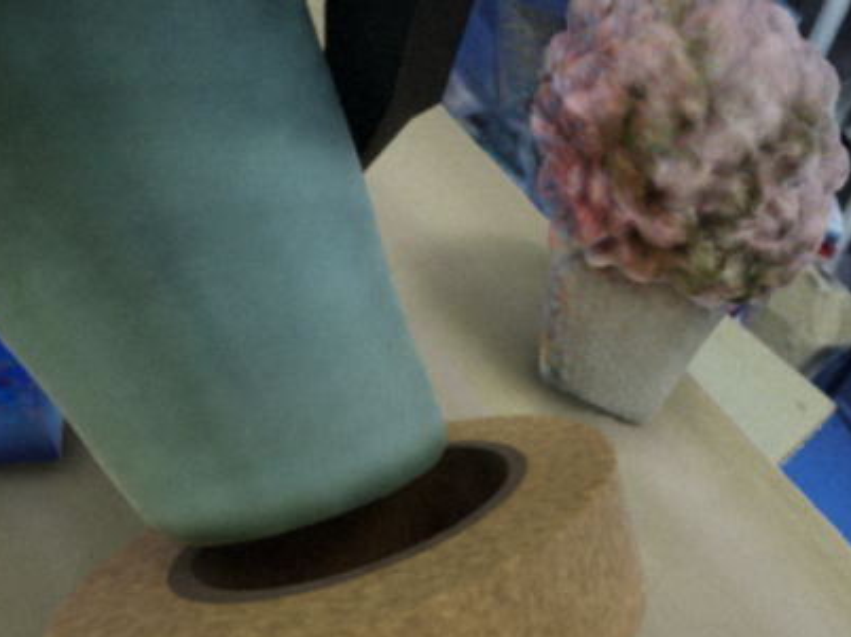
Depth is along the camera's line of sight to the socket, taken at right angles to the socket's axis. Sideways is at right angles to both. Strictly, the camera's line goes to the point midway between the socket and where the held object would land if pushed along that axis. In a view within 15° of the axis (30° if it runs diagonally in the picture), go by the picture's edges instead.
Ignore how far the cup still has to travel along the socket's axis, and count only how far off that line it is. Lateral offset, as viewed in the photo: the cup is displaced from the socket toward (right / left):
Left
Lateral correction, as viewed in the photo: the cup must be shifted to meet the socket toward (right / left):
Right
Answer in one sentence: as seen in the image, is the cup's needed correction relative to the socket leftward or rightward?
Its needed correction is rightward.
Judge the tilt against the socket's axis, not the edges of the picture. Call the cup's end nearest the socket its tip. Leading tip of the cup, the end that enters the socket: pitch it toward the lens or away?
Away
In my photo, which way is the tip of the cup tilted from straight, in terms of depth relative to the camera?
Toward the camera
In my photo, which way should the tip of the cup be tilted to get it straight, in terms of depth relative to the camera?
Away from the camera
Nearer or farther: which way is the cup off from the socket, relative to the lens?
Farther
